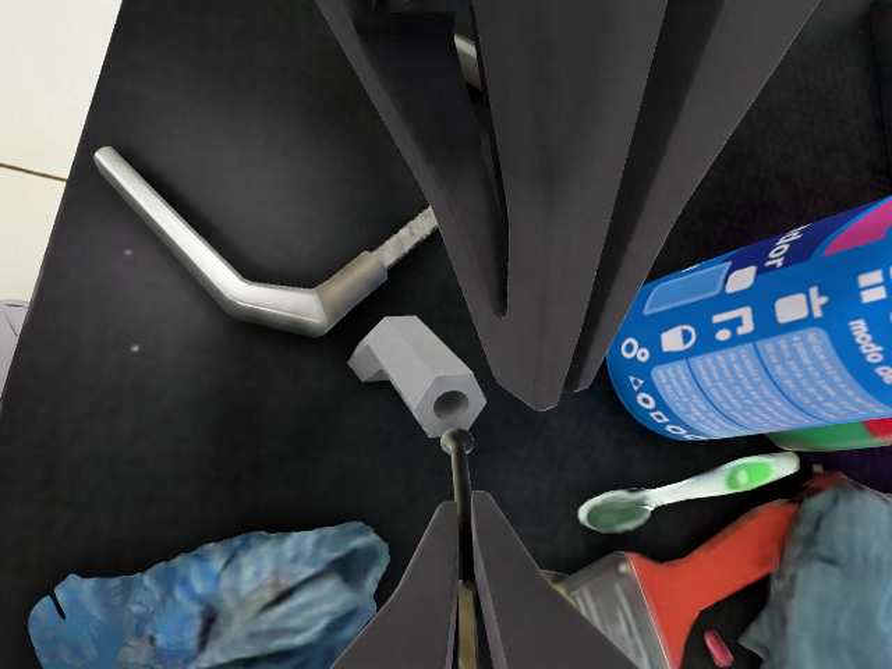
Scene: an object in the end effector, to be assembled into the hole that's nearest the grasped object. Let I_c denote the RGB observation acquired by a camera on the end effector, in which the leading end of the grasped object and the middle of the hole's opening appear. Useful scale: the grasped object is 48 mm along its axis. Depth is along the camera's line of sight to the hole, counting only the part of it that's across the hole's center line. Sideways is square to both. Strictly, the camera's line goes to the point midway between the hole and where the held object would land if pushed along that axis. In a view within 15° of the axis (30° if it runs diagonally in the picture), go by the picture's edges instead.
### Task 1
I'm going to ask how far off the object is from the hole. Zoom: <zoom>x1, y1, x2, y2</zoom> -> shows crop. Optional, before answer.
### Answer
<zoom>370, 350, 570, 550</zoom>
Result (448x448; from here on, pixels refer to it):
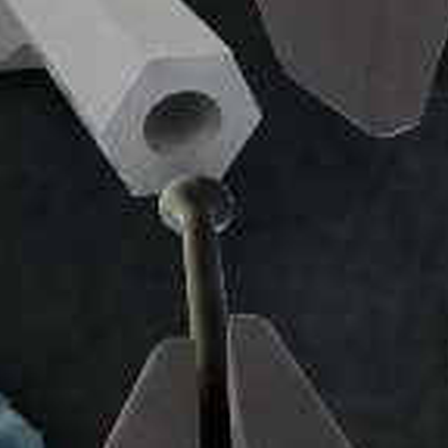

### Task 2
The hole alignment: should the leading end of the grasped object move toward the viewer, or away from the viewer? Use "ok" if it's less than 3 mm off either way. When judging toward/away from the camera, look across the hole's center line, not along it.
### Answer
toward

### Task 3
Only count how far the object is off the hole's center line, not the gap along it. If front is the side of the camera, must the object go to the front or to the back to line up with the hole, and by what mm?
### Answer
To the front, 7.0 mm.
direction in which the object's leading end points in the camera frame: [0.00, -0.34, 0.94]
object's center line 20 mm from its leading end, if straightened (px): (276, 306)
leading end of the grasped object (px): (196, 201)
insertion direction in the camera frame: [-0.37, -0.34, 0.86]

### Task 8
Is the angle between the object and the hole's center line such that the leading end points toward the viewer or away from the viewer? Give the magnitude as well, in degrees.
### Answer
away, 14 degrees
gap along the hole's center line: 2.8 mm

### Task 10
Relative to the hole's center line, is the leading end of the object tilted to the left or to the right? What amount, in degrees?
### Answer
right, 17 degrees

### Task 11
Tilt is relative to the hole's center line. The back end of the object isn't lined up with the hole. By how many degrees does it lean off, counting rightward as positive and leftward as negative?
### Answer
-17°
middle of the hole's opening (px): (183, 124)
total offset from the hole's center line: 8.1 mm
